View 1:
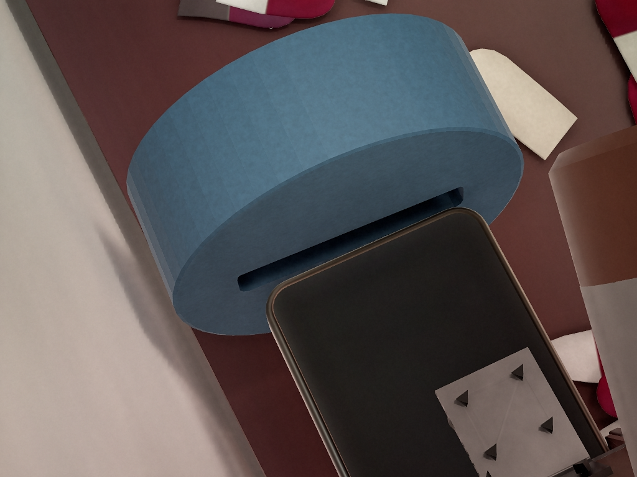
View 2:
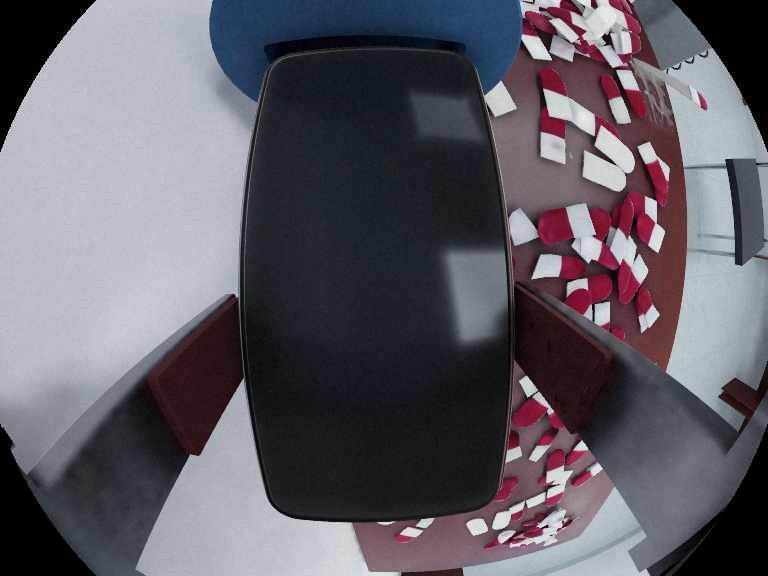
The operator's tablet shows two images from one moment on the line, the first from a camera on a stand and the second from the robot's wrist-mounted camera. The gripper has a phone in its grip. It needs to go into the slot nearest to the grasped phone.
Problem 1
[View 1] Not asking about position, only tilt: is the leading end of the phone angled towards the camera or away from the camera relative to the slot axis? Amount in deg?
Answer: Towards, 1.0°

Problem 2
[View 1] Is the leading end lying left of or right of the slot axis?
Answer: Right

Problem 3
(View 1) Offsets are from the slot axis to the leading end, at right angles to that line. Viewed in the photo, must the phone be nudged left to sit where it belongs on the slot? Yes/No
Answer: Yes

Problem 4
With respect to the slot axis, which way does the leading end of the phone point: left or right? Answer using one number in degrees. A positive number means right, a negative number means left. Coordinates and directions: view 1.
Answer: -1.6

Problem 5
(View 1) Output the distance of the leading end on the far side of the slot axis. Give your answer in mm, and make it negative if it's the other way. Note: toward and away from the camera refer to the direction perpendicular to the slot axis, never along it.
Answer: 0

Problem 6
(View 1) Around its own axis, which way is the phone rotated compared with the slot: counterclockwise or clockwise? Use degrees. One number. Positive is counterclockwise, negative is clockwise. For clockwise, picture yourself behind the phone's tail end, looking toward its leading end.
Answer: +0.5
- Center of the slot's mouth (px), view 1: [351, 239]
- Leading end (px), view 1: [365, 249]
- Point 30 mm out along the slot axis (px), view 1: [387, 316]
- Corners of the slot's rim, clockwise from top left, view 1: [236, 277], [463, 185], [463, 204], [241, 294]
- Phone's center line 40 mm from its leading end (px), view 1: [417, 352]
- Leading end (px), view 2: [370, 55]
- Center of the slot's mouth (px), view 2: [364, 48]
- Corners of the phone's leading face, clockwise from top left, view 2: [280, 53], [460, 49], [453, 69], [287, 73]
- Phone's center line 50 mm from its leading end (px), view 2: [372, 157]
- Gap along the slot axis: 5 mm
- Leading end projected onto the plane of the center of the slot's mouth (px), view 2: [370, 47]
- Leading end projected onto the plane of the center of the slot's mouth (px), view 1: [359, 236]

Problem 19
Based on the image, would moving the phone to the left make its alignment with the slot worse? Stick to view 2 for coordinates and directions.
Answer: No
